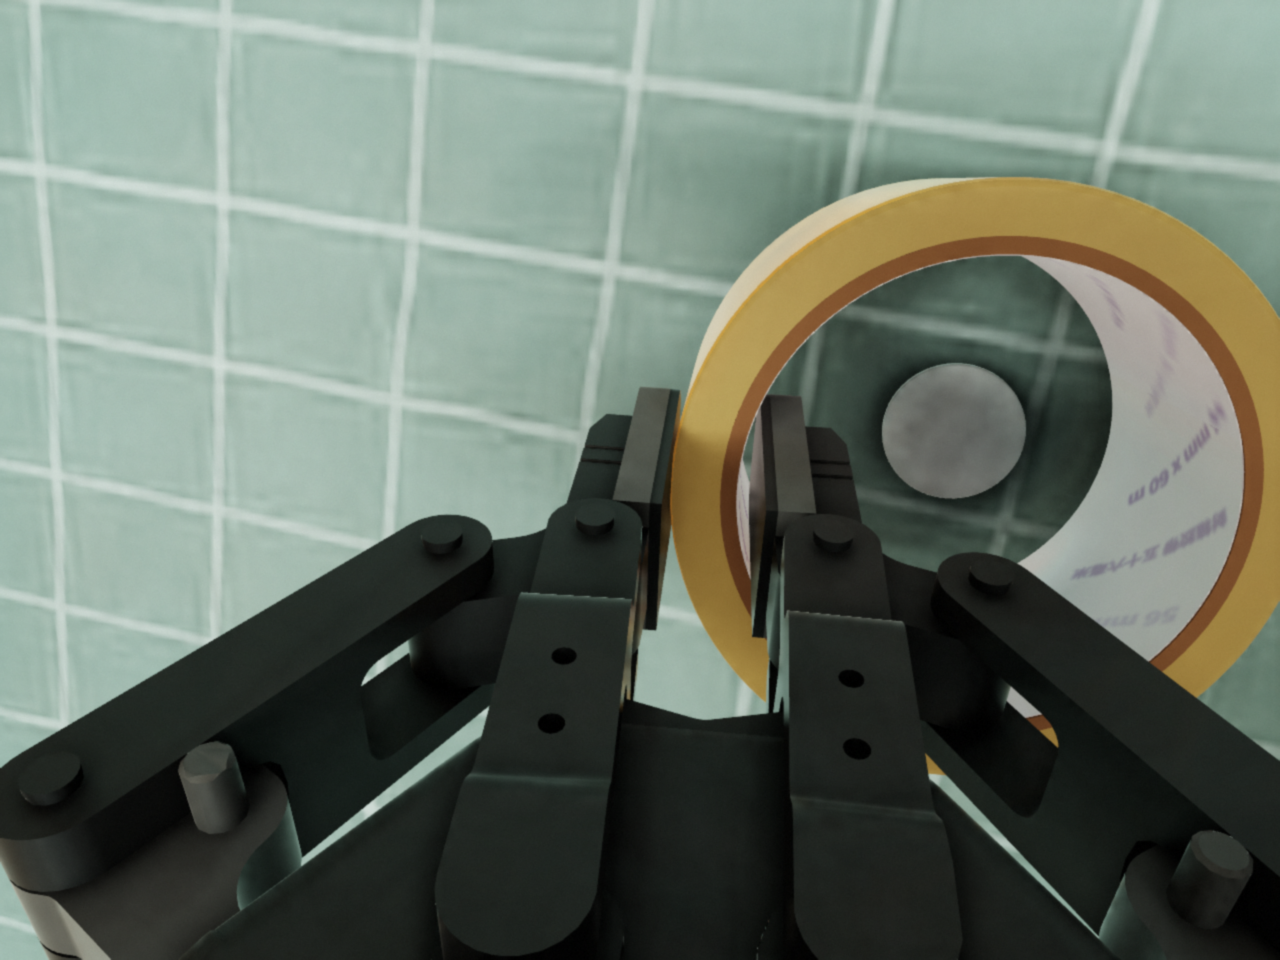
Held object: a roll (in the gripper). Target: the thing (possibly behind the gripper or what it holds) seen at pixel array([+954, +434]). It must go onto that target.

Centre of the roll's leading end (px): (921, 422)
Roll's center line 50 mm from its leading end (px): (976, 497)
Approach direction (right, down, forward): [0.20, -0.28, 0.94]
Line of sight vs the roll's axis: 17°
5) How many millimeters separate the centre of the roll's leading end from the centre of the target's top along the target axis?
Hard to tell when looking along the axis: roughly 0 to 9 mm. A side view would settle it.
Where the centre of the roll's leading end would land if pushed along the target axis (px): (919, 417)
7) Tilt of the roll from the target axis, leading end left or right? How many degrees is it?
Left, 6°
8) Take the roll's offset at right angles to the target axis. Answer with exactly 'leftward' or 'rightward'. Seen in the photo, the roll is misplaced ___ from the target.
leftward
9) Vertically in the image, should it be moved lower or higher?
Lower
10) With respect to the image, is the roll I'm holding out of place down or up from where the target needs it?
up
